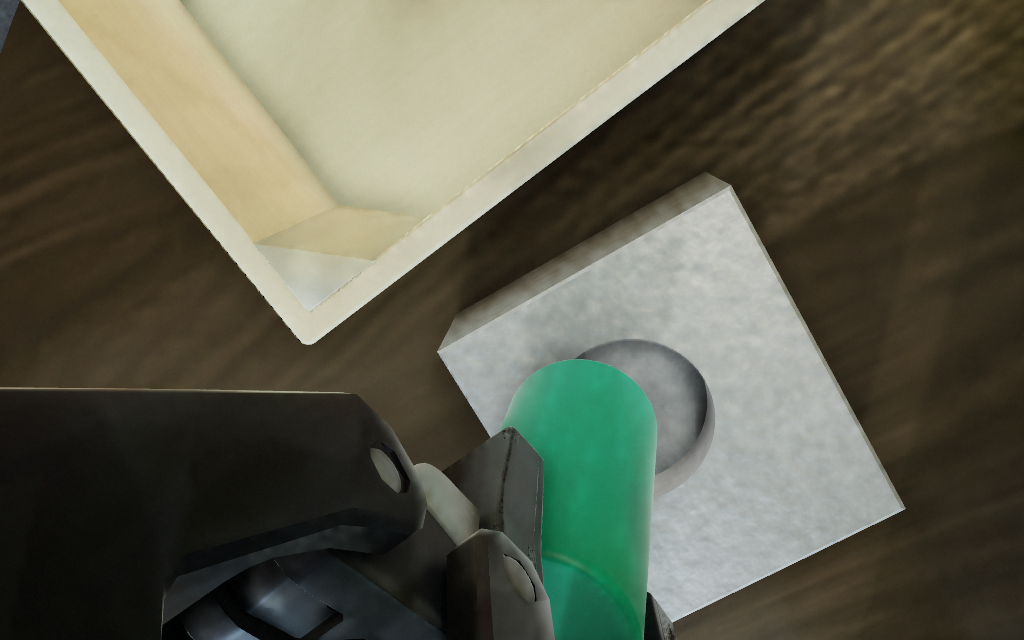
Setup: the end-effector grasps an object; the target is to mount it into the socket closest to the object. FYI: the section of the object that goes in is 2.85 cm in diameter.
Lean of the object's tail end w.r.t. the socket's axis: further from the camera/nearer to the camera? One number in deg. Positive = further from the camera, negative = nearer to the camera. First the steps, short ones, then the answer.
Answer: Leading end at [581, 427]
30 mm back along its center line: [560, 512]
If it were straight, that would be at [584, 492]
The difference has a component of 18.8 px further from the camera
At about 5.88 px/mm, that's 18.8 / 5.88 = 3.2 mm
Its tail end leans asin(3.2 / 30) = 6° that way, so its leading end points nearer to the camera
=> 6
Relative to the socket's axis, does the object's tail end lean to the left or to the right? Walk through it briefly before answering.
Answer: Leading end at [581, 427]
30 mm back along its center line: [560, 512]
If it were straight, that would be at [584, 492]
The difference has a component of 27.0 px to the left
At about 6.32 px/mm, that's 27.0 / 6.32 = 4.3 mm
Its tail end leans asin(4.3 / 30) = 8° that way, so its leading end points to the right
=> Left
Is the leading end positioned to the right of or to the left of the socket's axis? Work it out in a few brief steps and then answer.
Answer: Leading end at [581, 427], socket at [629, 422]
Gap along the axis ≈ 9.2 mm
Pushed straight in, it lands at [580, 411]
Its miss has a component of 46.5 px to the left
Scale that way ≈ 5.06 px/mm
Offset = 46.5 / 5.06 = 9.2 mm
=> Left
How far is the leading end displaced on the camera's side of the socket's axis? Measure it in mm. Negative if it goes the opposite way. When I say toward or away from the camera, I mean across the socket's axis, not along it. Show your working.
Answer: Leading end at [581, 427], socket at [629, 422]
Gap along the axis ≈ 9.2 mm
Pushed straight in, it lands at [580, 411]
Its miss has a component of 16.3 px nearer to the camera
Scale that way ≈ 4.78 px/mm
Offset = 16.3 / 4.78 = 3.4 mm
=> 3.4
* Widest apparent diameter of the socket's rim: 171 px
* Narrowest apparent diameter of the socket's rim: 162 px
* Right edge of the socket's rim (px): [715, 412]
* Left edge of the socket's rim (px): [543, 431]
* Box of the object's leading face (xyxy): [507, 357, 657, 492]
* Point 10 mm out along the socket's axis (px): [632, 440]
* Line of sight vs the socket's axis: 20°
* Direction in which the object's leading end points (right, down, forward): [0.18, -0.35, 0.92]
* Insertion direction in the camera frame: [0.06, -0.23, 0.97]
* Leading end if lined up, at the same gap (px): [632, 438]
